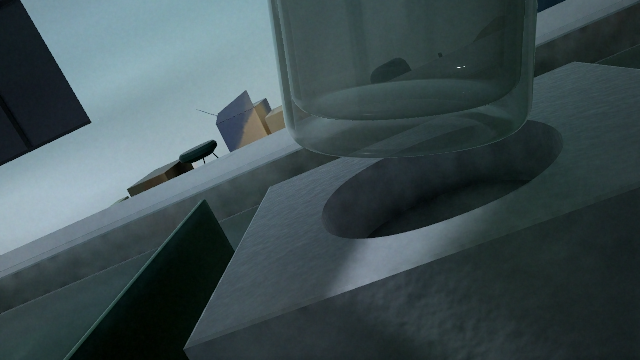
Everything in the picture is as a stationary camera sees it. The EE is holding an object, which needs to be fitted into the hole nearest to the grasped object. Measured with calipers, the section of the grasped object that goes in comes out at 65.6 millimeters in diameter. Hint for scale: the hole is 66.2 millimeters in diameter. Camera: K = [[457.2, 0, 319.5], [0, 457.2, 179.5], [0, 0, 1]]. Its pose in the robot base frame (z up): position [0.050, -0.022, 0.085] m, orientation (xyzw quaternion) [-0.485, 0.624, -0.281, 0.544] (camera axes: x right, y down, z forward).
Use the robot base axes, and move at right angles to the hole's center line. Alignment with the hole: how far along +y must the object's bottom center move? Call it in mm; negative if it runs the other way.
-2.1
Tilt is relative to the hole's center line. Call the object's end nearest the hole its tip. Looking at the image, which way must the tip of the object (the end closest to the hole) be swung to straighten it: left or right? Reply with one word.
right
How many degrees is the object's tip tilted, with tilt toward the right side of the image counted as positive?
-18°
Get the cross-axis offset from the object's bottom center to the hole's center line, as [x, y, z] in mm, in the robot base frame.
[-6.1, -2.1, 0.0]
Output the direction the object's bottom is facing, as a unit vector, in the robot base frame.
[0.06, 0.30, -0.95]
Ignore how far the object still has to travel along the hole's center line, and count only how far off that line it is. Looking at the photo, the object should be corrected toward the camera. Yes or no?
Yes
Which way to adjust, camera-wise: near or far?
Near.
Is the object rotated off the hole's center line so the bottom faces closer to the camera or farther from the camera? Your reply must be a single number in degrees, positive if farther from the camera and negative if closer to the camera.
3
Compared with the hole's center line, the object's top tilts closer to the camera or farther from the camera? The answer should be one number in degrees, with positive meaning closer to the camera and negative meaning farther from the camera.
3
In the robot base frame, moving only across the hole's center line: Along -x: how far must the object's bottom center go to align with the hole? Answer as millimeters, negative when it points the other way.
6.1
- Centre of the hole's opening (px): (430, 171)
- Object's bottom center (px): (402, 123)
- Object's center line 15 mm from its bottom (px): (399, 70)
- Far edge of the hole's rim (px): (417, 142)
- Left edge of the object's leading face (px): (289, 133)
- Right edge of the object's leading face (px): (521, 112)
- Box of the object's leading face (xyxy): [291, 98, 525, 161]
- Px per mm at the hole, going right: 3.7
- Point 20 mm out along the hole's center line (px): (404, 105)
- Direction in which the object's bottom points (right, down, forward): [0.11, 0.93, 0.35]
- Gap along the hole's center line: 14.4 mm
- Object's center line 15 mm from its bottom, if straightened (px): (382, 74)
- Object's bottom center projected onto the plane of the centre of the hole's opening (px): (419, 168)
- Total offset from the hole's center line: 6.4 mm
